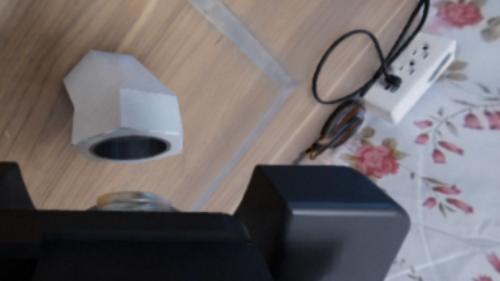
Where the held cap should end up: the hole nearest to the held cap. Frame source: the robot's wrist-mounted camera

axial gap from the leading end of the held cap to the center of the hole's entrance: 28.0 mm
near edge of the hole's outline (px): (129, 137)
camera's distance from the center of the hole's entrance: 16.5 cm
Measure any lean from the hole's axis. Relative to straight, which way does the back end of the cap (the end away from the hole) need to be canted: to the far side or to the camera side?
Far side
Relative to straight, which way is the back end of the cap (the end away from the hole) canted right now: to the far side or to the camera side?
Camera side
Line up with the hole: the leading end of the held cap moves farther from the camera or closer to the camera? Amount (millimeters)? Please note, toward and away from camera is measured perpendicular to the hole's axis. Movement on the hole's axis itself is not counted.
Unclear from this view: somewhere between 5.0 mm closer and 6.0 mm farther. A closer look or another angle would help.
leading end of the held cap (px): (134, 200)
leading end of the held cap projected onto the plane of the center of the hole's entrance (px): (131, 148)
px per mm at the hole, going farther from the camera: 0.5
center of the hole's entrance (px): (130, 149)
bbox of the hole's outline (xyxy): [93, 137, 167, 159]
